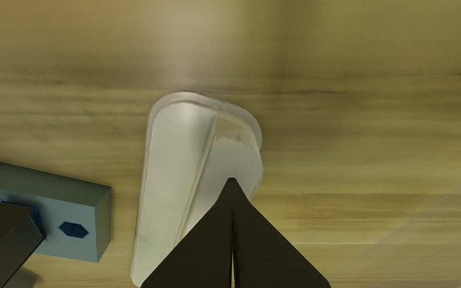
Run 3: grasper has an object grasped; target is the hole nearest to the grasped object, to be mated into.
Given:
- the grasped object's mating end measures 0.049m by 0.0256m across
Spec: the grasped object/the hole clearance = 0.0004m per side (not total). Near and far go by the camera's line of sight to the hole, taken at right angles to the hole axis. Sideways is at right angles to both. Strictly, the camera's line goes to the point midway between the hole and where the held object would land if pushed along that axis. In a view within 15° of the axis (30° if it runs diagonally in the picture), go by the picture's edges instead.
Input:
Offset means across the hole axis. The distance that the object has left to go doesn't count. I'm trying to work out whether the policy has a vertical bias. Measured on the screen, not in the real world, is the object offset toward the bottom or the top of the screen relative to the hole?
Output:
Top
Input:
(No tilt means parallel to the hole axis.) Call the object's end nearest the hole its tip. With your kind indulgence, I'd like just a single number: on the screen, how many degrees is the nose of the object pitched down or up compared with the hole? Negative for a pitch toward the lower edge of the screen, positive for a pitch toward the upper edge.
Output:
+4°
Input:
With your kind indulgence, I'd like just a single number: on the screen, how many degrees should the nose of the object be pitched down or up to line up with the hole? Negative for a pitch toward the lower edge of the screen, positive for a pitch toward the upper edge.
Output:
-4°
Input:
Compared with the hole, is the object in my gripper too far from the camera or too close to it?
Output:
It's too close to the camera.
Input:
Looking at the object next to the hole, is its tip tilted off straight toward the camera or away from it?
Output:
Its tip is tilted off toward the camera.
